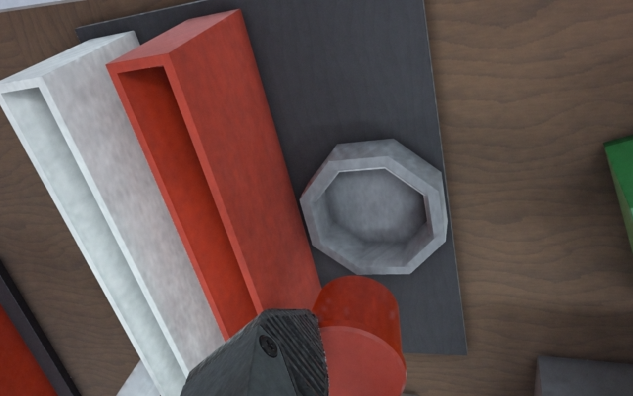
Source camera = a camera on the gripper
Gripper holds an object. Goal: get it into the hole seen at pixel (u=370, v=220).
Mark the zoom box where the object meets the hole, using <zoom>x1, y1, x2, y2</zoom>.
<zoom>280, 86, 590, 396</zoom>
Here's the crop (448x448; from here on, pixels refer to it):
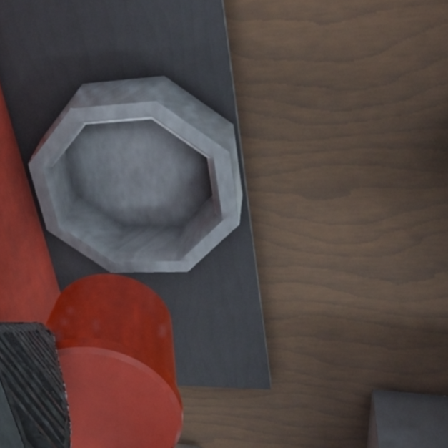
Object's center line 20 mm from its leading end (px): [102, 374]
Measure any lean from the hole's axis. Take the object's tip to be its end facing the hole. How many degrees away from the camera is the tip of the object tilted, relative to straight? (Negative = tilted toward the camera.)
6°
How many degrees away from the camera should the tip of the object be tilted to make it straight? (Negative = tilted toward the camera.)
-6°
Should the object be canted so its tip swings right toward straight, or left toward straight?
Right
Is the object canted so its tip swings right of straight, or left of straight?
Left
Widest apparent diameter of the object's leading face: 121 px
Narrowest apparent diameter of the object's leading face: 93 px
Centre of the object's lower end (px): [111, 322]
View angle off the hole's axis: 36°
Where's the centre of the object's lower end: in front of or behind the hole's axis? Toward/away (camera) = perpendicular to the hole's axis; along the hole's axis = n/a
Behind
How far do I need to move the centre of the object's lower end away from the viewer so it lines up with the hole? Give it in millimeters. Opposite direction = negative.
-29.4
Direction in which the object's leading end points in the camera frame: [0.19, -0.46, 0.87]
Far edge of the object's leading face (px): [98, 365]
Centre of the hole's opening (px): [131, 194]
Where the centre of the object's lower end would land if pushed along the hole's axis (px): [124, 278]
